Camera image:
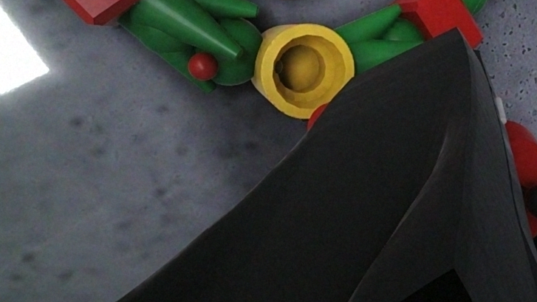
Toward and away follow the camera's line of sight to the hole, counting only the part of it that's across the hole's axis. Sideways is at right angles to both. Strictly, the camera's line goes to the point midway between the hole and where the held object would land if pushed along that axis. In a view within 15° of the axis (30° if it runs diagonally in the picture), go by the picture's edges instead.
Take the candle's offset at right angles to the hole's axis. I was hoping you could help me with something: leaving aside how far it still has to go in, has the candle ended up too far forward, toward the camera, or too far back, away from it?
back

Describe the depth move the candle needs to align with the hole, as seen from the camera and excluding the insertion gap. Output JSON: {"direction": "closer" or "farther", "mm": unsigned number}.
{"direction": "closer", "mm": 9}

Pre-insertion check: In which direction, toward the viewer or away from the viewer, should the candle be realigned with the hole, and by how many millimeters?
Toward the viewer, 9 mm

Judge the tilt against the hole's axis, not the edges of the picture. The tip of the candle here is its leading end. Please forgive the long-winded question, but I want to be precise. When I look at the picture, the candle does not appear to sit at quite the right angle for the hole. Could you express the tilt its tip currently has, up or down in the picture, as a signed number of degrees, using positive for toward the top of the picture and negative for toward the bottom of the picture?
-6°

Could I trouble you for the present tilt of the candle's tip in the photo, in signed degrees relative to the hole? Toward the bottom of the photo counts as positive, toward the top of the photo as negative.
+6°

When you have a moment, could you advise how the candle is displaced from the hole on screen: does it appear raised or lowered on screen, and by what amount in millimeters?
Lowered, 10 mm

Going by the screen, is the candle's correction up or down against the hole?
The correction is up on the screen.
